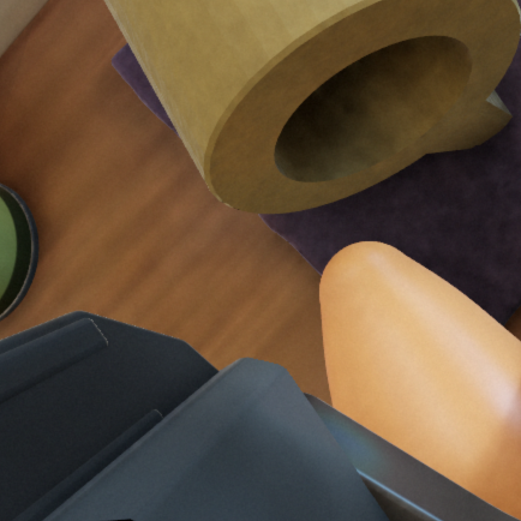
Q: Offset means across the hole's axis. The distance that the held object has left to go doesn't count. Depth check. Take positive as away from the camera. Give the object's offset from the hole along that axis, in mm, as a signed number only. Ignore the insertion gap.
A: -1

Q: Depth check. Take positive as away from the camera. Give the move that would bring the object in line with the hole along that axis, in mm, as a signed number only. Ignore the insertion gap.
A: +1

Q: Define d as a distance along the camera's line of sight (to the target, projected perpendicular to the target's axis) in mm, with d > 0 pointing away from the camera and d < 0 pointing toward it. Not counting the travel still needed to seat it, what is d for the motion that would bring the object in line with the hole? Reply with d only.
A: 1

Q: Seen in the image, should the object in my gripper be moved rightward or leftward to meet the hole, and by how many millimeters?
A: Rightward, 15 mm

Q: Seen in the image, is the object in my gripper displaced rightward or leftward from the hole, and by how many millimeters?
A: Leftward, 15 mm

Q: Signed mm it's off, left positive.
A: 15 mm
